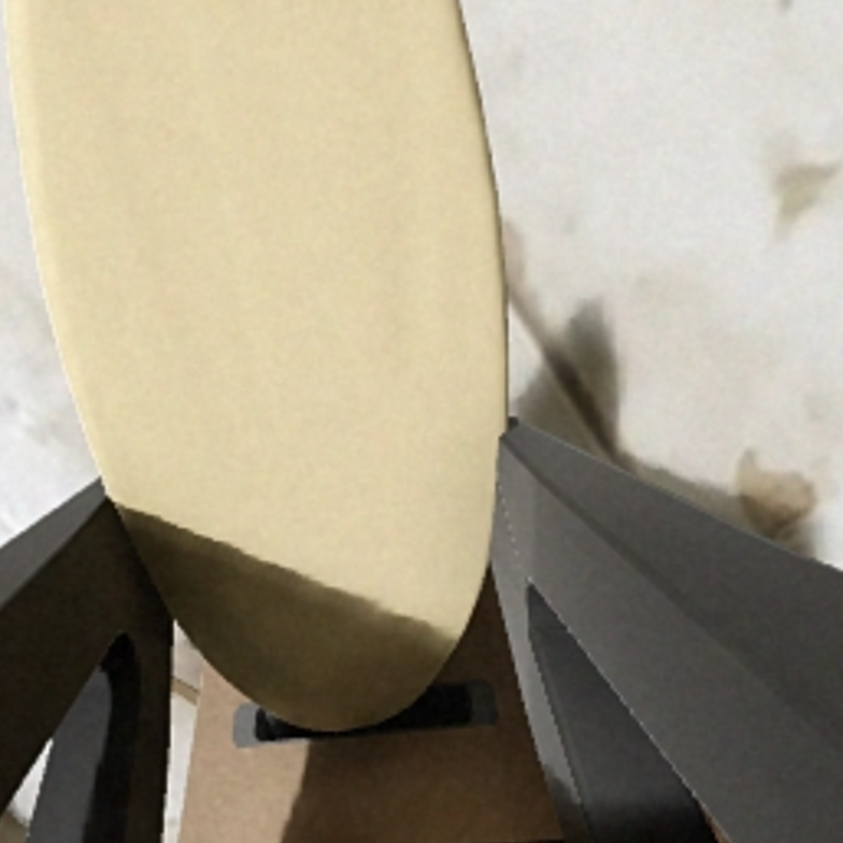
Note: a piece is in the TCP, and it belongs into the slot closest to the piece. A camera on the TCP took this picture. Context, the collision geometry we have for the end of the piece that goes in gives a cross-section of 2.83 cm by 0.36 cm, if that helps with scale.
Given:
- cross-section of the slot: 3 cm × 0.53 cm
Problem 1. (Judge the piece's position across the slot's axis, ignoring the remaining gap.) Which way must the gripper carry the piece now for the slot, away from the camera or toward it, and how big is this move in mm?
Away from the camera, 3.4 mm.
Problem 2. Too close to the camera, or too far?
Too close.
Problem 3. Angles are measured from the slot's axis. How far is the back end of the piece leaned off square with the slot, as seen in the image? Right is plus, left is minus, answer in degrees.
3.7°
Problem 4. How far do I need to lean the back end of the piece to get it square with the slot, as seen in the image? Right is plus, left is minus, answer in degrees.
-3.7°
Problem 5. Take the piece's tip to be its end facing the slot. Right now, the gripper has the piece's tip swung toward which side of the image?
Left
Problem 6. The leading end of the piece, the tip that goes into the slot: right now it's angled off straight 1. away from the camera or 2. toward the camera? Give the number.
1
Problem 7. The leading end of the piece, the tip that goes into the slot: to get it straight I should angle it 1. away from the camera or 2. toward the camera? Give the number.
2
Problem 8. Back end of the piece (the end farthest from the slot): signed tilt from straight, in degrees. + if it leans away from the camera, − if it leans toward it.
-6.7°
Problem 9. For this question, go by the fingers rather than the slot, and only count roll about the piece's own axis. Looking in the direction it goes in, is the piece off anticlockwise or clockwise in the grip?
anticlockwise
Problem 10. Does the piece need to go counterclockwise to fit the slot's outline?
No
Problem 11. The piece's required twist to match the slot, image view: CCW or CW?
CW
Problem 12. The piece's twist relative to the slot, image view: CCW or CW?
CCW
